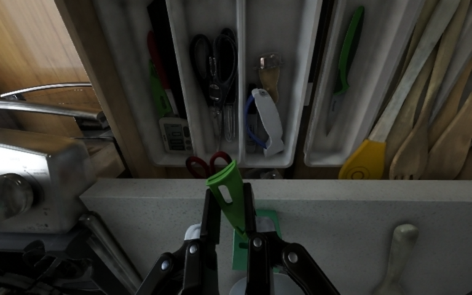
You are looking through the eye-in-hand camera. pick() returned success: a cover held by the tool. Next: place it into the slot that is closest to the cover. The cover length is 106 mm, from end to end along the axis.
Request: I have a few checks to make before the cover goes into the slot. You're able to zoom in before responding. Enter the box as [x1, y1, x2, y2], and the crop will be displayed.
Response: [200, 170, 300, 270]
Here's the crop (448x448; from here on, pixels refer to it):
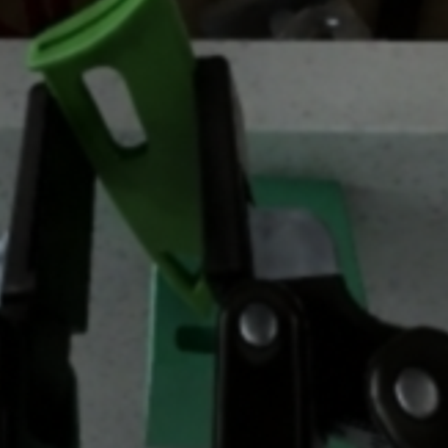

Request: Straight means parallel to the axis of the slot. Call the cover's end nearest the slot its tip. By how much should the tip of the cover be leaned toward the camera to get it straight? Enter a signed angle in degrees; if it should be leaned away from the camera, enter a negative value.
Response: 6°

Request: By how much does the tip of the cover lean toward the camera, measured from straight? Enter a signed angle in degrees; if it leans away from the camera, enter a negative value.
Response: -6°

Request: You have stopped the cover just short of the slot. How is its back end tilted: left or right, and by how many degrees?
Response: Left, 13°

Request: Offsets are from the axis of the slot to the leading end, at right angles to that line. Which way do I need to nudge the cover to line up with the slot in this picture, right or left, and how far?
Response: Right, 1.2 mm

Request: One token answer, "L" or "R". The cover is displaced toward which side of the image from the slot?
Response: L

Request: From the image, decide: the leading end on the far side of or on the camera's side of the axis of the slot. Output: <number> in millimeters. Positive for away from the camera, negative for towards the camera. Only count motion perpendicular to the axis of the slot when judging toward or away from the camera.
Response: 2.4

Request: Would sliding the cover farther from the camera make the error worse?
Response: Yes

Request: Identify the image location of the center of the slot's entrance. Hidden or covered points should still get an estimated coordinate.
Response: (206, 340)

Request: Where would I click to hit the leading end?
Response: (205, 311)

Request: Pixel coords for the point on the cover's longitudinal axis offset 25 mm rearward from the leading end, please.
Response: (188, 252)

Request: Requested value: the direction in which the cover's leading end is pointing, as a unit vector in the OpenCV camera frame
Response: [0.19, 0.83, 0.53]

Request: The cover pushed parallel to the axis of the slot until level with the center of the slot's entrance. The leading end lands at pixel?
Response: (203, 329)

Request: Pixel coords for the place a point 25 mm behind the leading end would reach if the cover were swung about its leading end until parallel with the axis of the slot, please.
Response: (215, 245)
